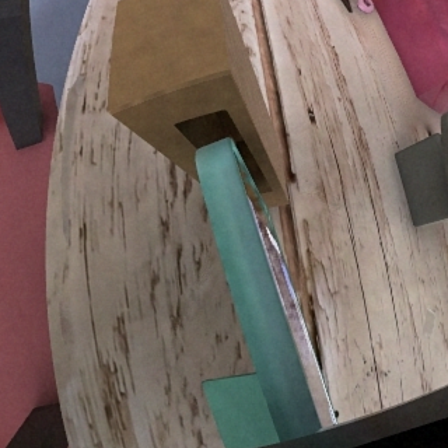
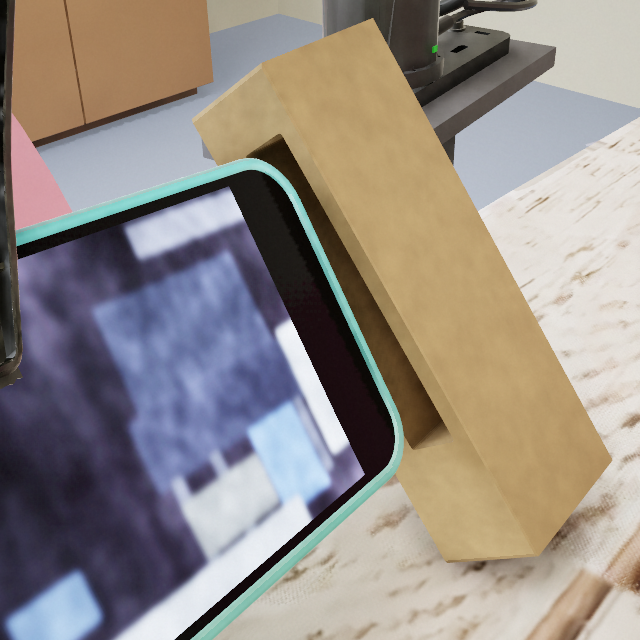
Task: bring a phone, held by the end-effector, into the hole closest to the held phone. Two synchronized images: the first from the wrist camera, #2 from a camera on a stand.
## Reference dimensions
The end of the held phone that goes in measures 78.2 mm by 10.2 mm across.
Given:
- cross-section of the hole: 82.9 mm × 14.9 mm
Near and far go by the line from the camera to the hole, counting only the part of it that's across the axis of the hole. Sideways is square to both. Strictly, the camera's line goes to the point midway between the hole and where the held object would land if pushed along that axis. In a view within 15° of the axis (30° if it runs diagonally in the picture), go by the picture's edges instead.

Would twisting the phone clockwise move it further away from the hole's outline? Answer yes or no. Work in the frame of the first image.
Yes

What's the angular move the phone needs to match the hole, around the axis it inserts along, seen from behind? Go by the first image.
2 degrees counterclockwise

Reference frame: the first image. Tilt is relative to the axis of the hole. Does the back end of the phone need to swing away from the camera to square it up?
Yes

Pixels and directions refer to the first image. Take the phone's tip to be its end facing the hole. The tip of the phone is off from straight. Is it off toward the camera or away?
away

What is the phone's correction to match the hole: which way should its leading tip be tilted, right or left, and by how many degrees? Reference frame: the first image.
Right, 7 degrees
